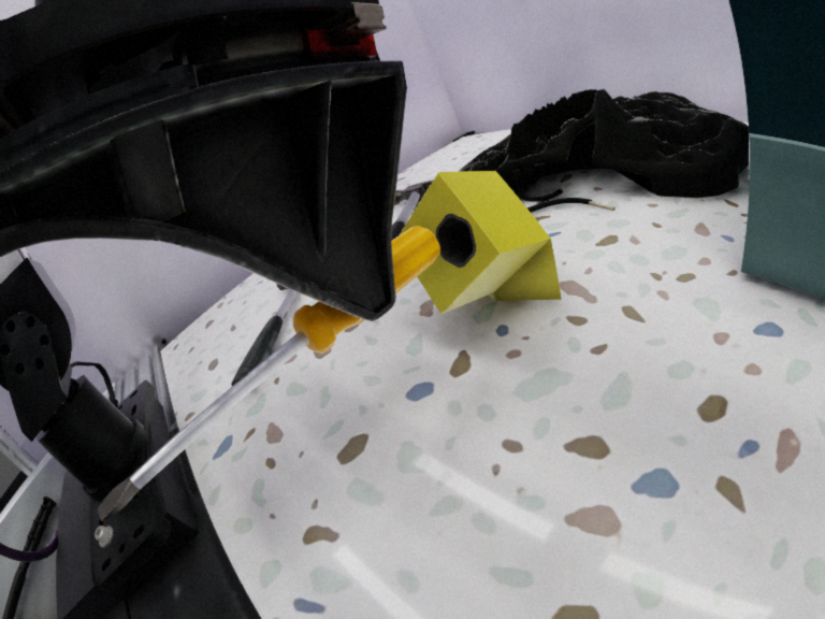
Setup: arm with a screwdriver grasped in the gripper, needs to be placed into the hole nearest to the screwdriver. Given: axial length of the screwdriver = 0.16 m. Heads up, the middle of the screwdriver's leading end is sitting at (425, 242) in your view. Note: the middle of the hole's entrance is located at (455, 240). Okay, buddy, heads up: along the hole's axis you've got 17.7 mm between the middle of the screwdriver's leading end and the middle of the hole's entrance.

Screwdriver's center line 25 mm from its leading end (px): (387, 271)
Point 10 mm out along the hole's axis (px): (439, 244)
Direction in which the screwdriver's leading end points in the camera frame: [0.61, -0.56, 0.55]
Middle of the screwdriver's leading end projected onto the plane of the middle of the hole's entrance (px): (453, 236)
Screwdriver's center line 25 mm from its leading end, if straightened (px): (378, 253)

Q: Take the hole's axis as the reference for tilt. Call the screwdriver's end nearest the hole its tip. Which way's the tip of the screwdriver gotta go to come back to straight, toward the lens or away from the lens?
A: Toward

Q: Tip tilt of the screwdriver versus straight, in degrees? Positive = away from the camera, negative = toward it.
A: +3°
